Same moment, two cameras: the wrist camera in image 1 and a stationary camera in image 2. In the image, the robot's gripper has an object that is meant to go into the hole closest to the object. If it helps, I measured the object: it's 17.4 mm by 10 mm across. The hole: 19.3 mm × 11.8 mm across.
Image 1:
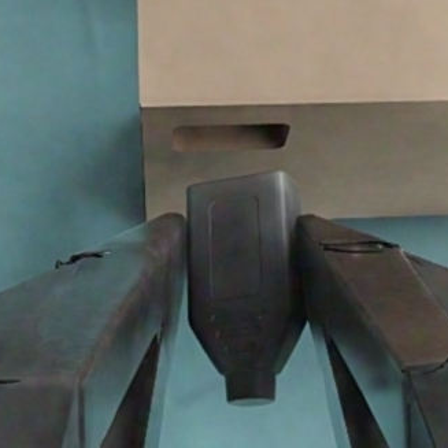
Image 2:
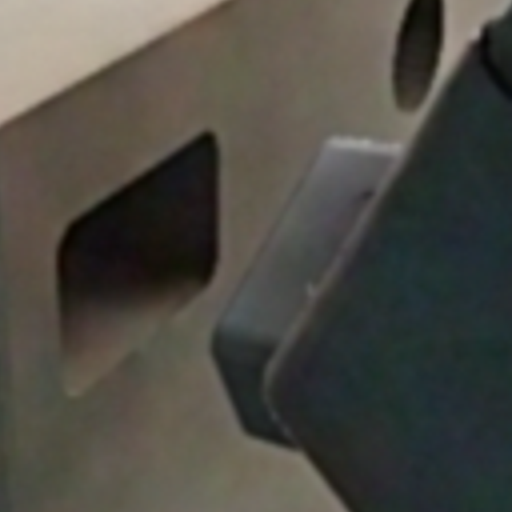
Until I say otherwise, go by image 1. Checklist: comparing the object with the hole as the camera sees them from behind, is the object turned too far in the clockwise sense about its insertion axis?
No
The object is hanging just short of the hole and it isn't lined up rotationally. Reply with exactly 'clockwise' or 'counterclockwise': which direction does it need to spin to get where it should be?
clockwise
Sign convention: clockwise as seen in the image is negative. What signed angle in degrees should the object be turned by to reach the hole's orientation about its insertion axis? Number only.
-25
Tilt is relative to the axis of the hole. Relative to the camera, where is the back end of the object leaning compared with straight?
Toward the camera
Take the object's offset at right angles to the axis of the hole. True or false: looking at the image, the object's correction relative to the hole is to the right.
False
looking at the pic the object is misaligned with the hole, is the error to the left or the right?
to the right
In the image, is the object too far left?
No
